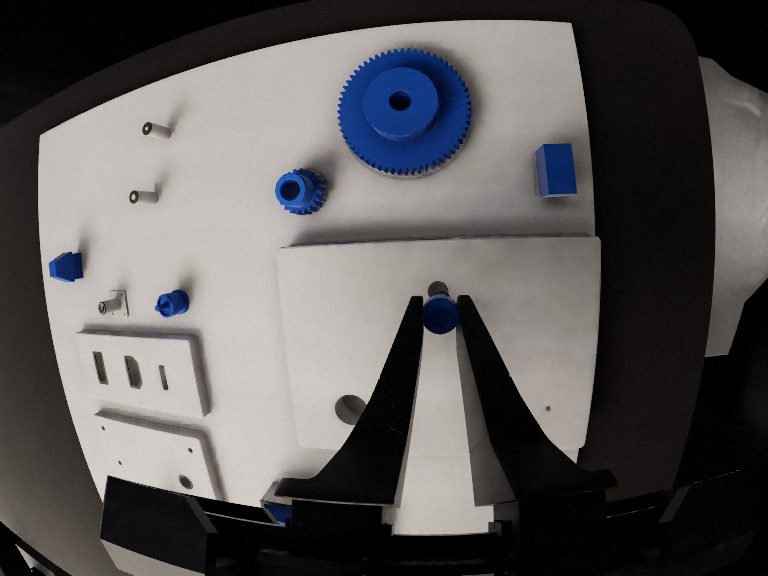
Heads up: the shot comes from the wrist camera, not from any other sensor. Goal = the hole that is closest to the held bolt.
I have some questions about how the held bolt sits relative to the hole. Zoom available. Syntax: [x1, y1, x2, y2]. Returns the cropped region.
[390, 240, 490, 340]
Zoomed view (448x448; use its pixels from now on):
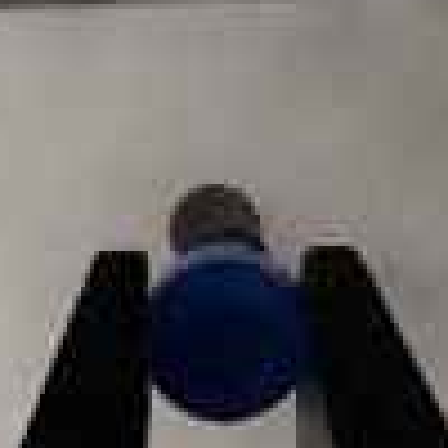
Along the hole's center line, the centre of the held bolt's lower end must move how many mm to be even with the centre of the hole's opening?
Unclear from nearly end-on: probably 8 to 26 mm. A side view would help.
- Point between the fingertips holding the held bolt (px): (206, 279)
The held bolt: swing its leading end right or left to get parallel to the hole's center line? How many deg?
0°
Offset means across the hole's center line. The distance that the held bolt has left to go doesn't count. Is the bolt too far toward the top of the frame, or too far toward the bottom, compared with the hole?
Too far toward the bottom
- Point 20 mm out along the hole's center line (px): (209, 265)
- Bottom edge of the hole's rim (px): (215, 274)
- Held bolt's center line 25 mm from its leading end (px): (225, 334)
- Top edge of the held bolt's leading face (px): (231, 228)
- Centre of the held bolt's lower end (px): (230, 273)
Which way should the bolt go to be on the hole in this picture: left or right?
left
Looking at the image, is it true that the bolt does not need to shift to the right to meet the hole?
Yes
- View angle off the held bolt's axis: 11°
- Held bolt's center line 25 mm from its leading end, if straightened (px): (224, 332)
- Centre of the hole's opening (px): (216, 229)
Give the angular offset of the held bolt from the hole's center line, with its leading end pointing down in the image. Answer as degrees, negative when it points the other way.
0
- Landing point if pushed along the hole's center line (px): (233, 248)
